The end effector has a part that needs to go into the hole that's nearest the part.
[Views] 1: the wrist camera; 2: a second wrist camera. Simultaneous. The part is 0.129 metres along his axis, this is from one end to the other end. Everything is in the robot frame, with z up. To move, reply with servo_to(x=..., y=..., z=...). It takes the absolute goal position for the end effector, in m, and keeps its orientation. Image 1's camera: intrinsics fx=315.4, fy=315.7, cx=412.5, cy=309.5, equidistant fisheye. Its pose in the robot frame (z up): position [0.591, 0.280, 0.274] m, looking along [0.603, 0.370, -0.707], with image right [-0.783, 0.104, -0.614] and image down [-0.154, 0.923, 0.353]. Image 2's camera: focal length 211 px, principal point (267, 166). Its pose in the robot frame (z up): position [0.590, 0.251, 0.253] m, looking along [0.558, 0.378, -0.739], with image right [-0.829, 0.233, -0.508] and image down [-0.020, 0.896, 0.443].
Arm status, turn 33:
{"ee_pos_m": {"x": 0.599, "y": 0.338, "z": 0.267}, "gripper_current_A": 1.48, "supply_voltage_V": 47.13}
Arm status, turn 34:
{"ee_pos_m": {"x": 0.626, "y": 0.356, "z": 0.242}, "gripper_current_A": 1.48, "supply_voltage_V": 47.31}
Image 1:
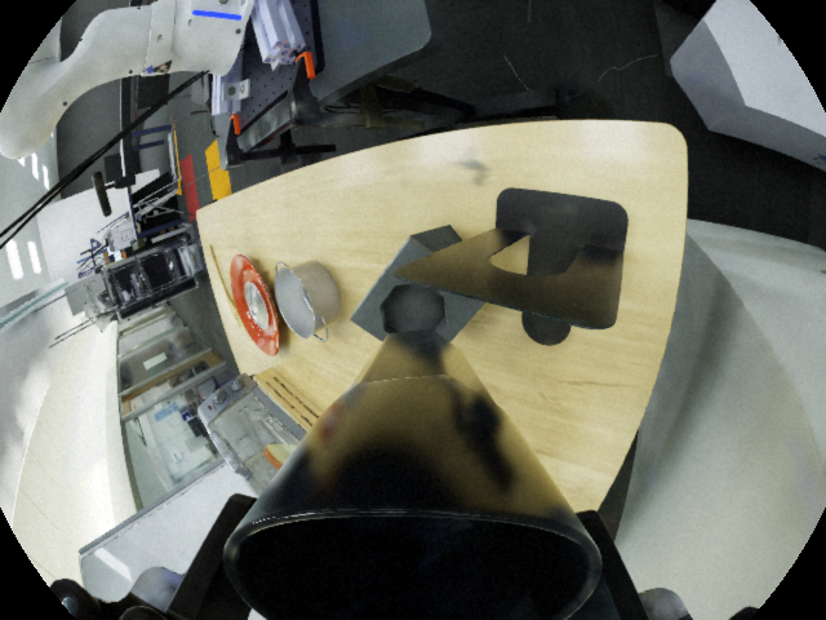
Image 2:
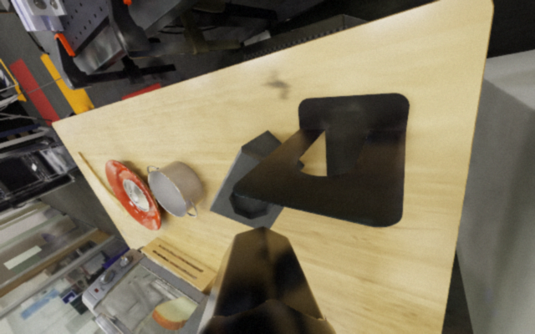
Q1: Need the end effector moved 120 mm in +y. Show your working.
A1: Now at {"x": 0.626, "y": 0.356, "z": 0.242}
Move by {"x": 0.000, "y": 0.120, "z": 0.000}
x: 0.626 + 0.000 = 0.626
y: 0.356 + 0.120 = 0.476
z: 0.242 + 0.000 = 0.242
Answer: servo_to(x=0.626, y=0.476, z=0.242)

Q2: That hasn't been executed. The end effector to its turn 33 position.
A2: servo_to(x=0.599, y=0.338, z=0.267)
